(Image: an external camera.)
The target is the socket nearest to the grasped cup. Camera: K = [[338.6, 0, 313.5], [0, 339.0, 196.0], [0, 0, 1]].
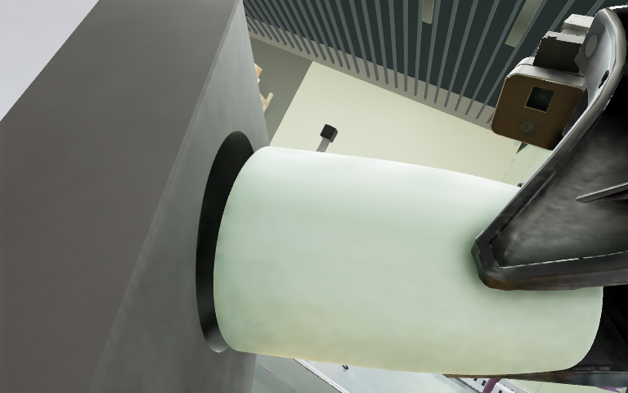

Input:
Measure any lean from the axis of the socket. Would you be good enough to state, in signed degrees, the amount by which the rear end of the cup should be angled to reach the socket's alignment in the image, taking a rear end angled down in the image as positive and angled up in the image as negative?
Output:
-4°

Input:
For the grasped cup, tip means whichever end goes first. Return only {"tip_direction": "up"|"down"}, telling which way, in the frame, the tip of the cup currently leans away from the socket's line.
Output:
{"tip_direction": "up"}

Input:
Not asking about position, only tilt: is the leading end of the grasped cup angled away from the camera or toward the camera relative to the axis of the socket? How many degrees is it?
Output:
away, 10°

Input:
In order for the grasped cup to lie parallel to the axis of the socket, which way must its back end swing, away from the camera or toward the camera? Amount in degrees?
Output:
away, 10°

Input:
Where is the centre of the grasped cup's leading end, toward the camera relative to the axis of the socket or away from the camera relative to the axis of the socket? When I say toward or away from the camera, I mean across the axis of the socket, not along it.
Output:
away

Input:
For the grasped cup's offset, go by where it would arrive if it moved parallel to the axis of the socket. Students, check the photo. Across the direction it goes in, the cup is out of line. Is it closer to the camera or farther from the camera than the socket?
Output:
Farther

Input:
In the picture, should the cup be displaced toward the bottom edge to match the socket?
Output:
No

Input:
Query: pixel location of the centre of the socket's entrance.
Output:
(237, 236)

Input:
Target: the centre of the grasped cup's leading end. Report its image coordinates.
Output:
(263, 244)

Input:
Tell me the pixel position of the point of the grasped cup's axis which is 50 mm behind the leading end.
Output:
(390, 260)

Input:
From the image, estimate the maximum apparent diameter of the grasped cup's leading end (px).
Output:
206 px

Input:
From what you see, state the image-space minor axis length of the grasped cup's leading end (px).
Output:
75 px

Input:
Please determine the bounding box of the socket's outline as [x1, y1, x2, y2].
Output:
[195, 131, 260, 351]

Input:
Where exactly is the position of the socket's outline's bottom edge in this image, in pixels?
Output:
(228, 347)

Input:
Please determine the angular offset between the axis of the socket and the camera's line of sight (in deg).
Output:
75°

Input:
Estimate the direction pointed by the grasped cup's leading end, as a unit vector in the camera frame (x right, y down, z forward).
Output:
[-0.97, -0.08, 0.23]

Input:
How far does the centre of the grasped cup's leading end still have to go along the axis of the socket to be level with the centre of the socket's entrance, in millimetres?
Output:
9 mm

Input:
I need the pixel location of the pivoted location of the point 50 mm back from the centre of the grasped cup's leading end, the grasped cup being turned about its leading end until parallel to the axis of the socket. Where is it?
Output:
(388, 251)

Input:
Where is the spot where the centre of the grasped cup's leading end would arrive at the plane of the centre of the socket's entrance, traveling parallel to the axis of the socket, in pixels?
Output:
(240, 243)
